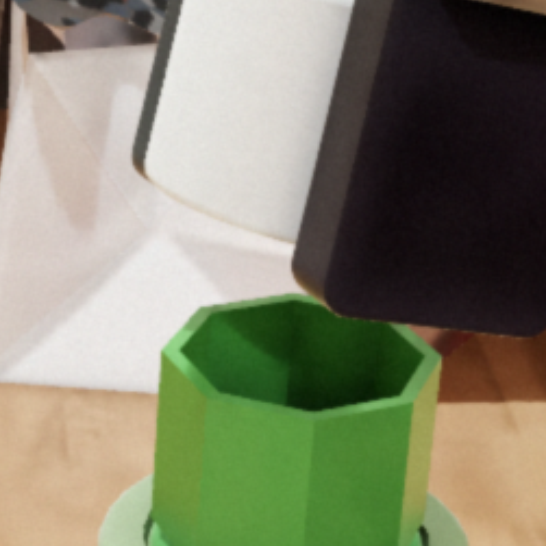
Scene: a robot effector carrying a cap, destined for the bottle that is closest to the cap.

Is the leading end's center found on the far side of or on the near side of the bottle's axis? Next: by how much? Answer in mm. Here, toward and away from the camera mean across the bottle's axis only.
Near side, 0.6 mm

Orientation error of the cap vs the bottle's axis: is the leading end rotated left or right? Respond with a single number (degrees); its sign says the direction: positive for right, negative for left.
-9

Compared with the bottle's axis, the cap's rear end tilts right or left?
Right

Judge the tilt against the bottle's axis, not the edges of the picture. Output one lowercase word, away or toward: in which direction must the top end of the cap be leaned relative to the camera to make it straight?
toward

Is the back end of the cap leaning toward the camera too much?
No

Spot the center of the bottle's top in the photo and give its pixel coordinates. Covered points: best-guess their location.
(303, 353)

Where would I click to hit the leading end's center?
(313, 212)

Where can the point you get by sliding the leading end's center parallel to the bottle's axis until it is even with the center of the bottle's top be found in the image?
(301, 355)

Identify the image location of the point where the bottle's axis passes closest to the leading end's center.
(315, 209)
